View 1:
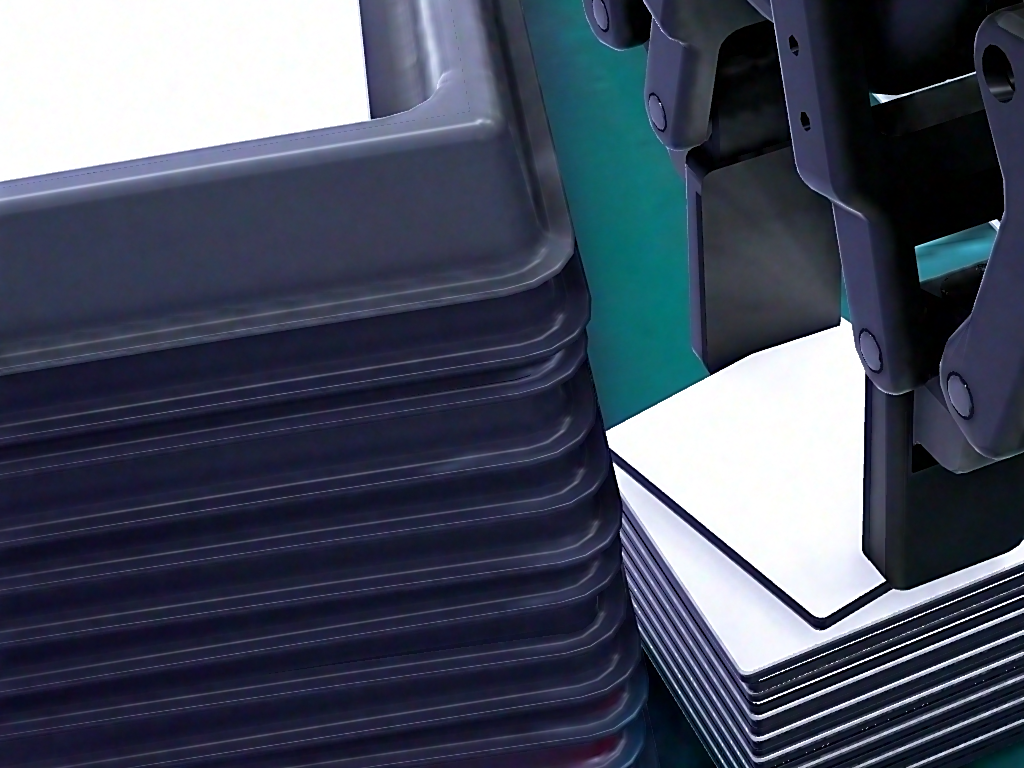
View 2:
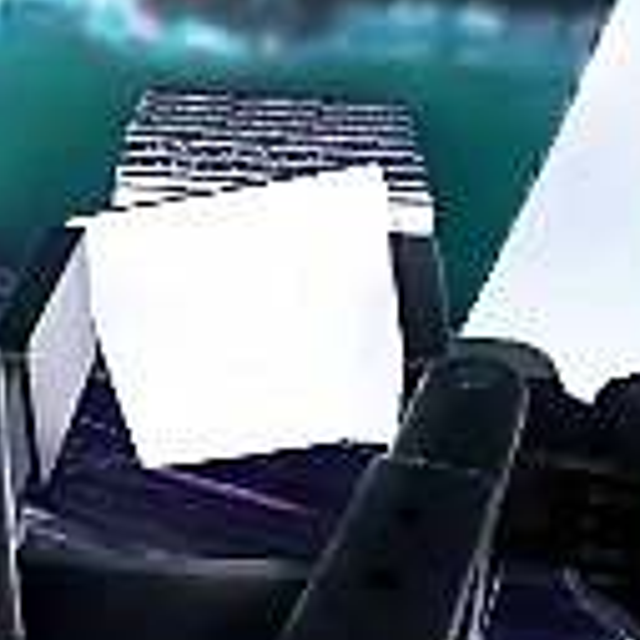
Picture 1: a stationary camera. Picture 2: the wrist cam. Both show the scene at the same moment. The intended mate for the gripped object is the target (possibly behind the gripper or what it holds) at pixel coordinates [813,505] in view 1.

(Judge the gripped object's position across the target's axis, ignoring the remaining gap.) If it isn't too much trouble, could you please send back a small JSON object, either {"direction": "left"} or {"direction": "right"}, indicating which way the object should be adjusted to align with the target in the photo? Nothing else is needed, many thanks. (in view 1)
{"direction": "left"}
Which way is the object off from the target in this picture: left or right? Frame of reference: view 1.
right
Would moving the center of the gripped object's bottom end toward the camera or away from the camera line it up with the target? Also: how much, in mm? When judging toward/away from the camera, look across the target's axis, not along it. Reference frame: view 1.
Toward, 3.2 mm
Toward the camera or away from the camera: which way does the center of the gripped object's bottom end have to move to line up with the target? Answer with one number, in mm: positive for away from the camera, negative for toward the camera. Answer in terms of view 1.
-3.2
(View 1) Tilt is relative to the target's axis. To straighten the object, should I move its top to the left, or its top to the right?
Top to the left
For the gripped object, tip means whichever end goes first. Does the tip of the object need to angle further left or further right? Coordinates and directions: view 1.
Further right
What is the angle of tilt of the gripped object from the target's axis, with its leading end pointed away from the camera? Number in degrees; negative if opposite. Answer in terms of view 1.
-1.0
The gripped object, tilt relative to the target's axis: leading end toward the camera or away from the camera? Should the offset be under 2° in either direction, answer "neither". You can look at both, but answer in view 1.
neither
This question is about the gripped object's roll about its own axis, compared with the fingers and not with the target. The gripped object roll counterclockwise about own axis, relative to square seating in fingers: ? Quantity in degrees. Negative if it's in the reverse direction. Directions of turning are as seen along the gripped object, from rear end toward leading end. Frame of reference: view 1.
13.1
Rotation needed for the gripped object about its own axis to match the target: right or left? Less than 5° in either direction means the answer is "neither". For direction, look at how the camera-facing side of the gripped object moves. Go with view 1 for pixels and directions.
Left
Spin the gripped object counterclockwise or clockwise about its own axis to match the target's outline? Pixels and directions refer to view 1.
Clockwise
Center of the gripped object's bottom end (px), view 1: (826, 466)
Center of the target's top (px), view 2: (269, 326)
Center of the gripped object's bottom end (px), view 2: (254, 322)
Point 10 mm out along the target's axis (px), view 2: (264, 362)
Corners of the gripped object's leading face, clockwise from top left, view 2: (63, 214), (381, 155), (435, 415), (143, 461)
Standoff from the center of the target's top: 4.3 mm
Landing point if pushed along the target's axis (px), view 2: (256, 307)
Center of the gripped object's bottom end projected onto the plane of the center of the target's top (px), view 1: (828, 488)
